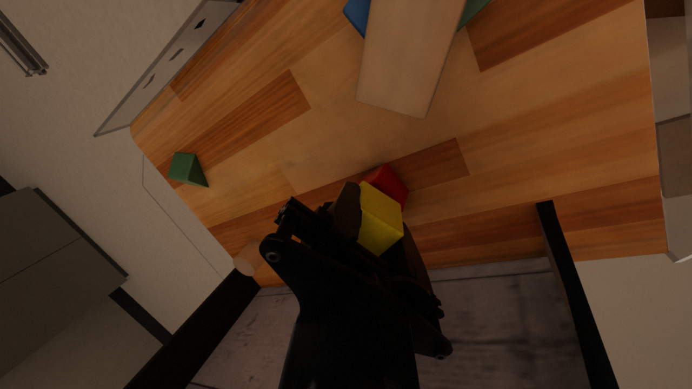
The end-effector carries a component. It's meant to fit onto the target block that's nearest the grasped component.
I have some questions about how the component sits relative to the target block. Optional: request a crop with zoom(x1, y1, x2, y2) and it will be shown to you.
zoom(310, 110, 440, 240)
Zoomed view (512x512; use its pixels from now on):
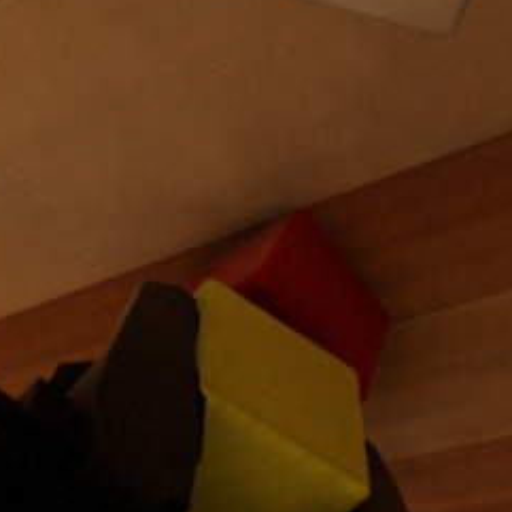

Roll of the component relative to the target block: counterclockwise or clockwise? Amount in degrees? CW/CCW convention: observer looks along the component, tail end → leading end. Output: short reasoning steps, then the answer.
Across its leading end, its midline runs from [155, 334] to [301, 425]
Matched to the target block, that would run from [168, 321] to [287, 435]
So it's rolled about 13° counterclockwise
So: counterclockwise, 13°

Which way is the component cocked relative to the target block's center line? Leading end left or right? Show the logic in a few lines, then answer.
Leading end at [229, 380]
20 mm back along its center line: [225, 462]
If it were straight, that would be at [191, 455]
The difference has a component of 33.8 px right
At about 6.76 px/mm, that's 33.8 / 6.76 = 5.0 mm
Its tail end leans asin(5.0 / 20) = 14° that way, so its leading end points left
So: left

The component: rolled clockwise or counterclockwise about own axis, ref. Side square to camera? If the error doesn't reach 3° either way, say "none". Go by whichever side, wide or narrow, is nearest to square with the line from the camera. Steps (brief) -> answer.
Across its leading end, its midline runs from [155, 334] to [301, 425]
Square to the camera, that would run from [139, 375] to [322, 385]
So it's rolled about 35° clockwise
So: clockwise

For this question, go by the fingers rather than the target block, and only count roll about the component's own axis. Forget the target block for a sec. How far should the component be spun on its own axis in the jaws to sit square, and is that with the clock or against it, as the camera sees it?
6 degrees with the clock

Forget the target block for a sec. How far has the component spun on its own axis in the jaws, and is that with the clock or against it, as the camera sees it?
6 degrees against the clock

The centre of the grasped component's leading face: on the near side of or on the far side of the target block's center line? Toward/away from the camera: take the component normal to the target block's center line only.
near side

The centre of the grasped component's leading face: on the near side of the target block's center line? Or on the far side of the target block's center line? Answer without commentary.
near side

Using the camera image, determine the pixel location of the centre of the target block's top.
[251, 374]

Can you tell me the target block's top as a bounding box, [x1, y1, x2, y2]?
[141, 273, 368, 464]

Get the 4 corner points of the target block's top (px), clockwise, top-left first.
[141, 347], [262, 273], [368, 404], [241, 464]

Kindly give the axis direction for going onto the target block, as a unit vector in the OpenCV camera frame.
[0.35, -0.52, 0.78]

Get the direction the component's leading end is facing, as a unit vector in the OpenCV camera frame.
[0.10, -0.57, 0.82]

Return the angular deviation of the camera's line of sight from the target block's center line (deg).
38°

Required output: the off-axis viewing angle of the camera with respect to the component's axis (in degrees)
37°

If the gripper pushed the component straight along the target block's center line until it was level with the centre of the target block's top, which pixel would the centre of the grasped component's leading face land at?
[250, 340]

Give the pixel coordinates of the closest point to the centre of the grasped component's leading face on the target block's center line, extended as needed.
[231, 416]
